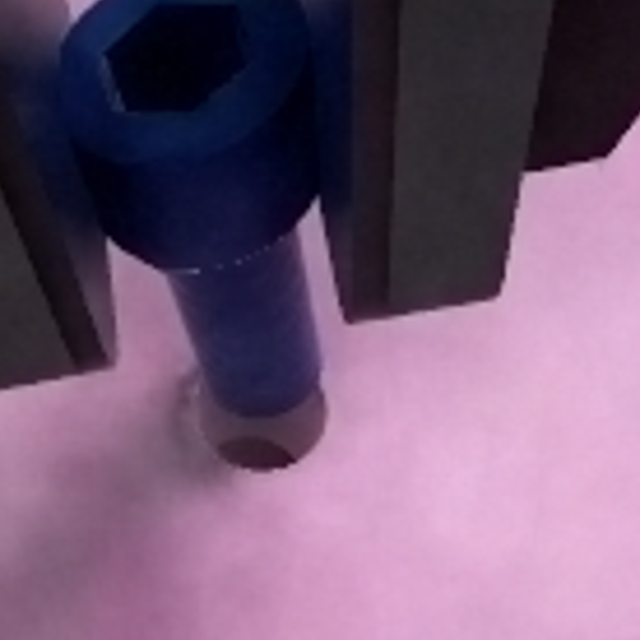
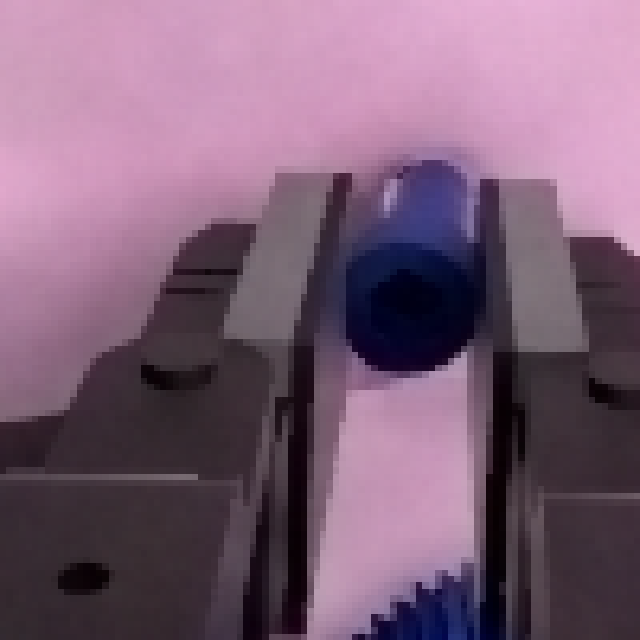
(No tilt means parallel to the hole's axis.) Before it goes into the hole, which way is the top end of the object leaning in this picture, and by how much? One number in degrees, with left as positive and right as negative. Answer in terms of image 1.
13°
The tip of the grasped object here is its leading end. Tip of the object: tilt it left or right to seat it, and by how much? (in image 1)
Left by 13°
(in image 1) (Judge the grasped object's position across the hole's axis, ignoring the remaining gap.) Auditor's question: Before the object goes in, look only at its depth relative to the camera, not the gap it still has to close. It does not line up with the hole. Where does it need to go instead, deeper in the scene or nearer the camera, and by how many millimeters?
Nearer the camera, 1.7 mm
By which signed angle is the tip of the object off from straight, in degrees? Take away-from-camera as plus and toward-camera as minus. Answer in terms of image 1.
-2°
